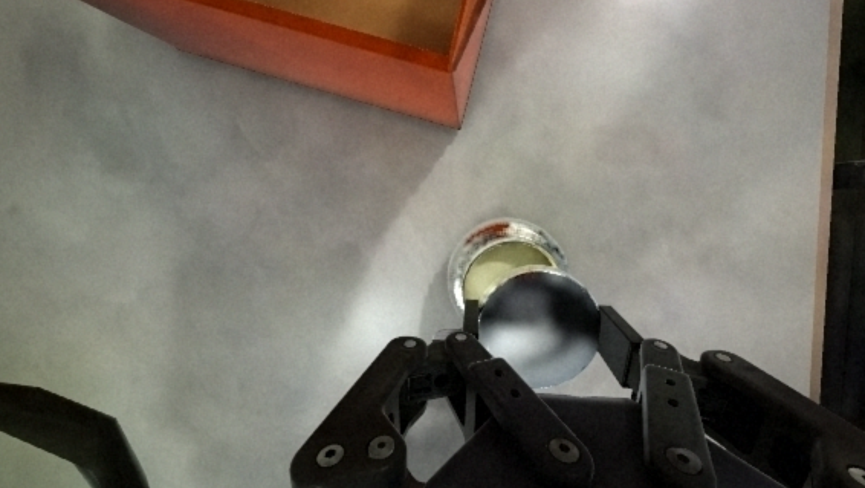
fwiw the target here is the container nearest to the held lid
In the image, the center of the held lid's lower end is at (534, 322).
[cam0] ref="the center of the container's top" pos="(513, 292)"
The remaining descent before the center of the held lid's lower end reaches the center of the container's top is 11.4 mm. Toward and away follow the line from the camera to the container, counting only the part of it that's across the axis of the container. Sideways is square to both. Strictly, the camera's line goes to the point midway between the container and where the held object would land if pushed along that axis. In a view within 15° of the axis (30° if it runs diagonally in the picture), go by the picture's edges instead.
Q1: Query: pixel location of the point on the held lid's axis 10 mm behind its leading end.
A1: (537, 329)
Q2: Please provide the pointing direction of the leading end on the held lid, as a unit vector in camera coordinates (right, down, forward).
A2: [0.03, -0.18, 0.98]
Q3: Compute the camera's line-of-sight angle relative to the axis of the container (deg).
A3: 17
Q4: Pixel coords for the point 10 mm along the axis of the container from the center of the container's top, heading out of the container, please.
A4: (516, 297)
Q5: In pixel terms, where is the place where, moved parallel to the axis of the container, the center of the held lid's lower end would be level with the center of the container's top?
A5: (530, 314)
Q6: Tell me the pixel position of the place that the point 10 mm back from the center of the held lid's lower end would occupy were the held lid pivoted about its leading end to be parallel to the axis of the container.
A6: (538, 329)
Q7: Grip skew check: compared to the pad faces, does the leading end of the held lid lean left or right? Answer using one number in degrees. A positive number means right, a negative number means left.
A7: 0
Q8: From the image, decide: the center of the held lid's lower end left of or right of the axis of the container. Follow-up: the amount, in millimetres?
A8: 2.5 mm right
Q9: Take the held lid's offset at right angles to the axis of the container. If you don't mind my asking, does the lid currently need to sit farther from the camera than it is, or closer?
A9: closer
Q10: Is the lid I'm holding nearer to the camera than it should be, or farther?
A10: It's farther than it should be.
